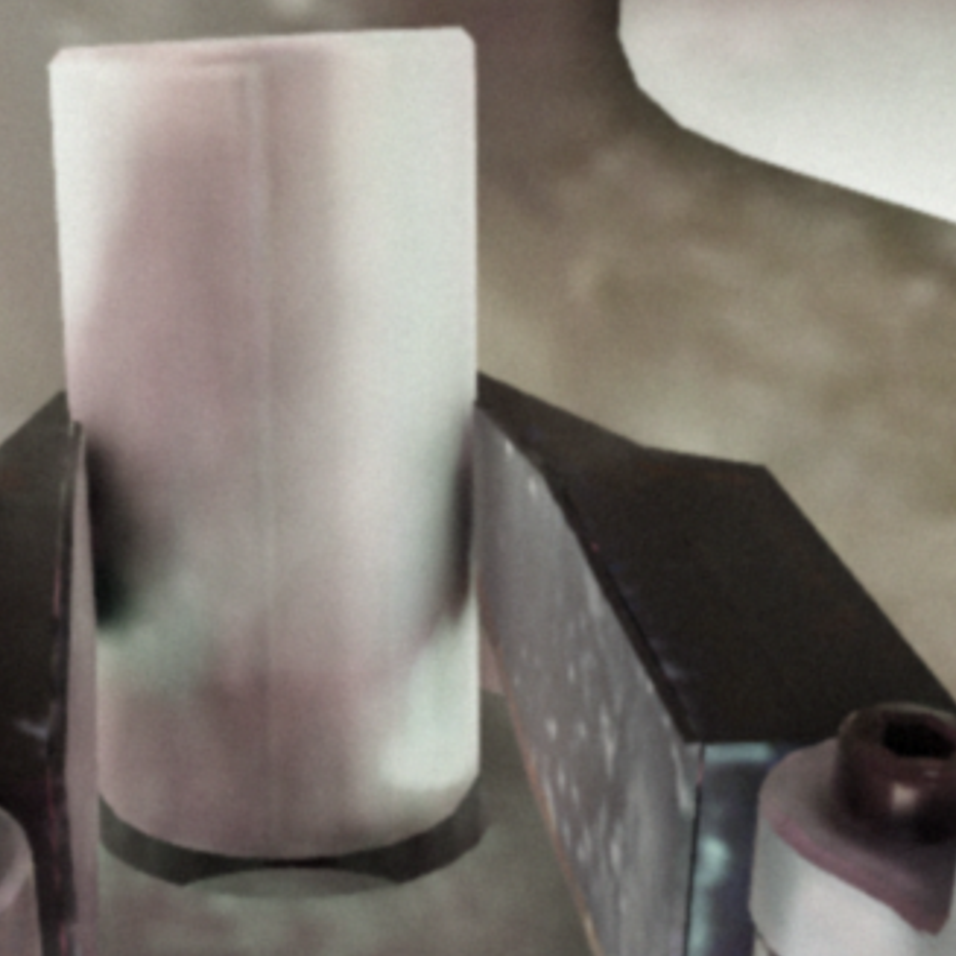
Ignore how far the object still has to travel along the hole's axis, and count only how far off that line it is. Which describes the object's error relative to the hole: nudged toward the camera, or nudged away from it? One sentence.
It's nudged away from the camera.
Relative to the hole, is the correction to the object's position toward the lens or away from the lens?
Toward the lens
